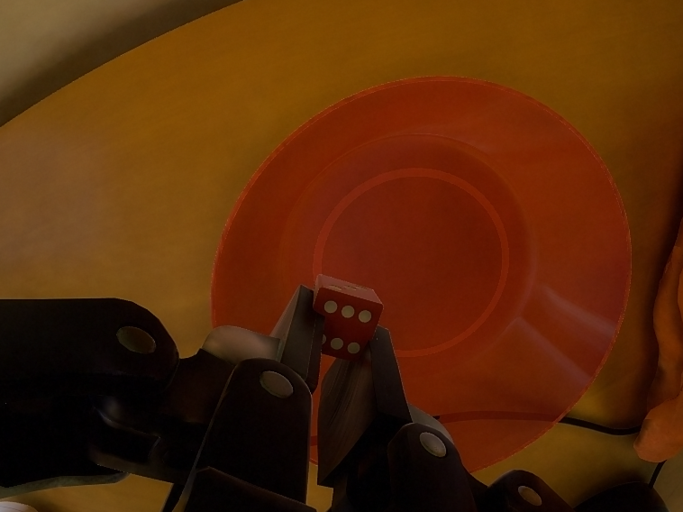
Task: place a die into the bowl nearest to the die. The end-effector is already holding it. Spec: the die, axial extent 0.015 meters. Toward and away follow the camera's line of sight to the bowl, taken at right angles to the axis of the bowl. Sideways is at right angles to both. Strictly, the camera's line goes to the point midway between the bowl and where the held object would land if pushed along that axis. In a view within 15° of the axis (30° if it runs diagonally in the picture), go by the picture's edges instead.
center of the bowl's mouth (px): [446, 314]
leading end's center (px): [337, 308]
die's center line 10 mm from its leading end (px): [340, 321]
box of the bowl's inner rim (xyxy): [214, 81, 626, 478]
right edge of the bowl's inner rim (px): [623, 224]
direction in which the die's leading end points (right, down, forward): [-0.06, -0.02, 1.00]
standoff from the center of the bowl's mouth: 1 mm
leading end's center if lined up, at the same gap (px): [447, 315]
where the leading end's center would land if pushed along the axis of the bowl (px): [337, 306]

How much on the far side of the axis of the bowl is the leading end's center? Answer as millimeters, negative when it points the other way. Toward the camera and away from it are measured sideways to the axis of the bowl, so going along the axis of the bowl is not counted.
-13

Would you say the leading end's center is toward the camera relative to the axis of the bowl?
yes

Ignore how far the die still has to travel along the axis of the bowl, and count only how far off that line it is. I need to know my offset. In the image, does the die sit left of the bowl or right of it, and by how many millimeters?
Left of it, 25 mm

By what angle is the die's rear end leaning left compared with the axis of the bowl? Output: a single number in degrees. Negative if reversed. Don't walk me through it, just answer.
-5
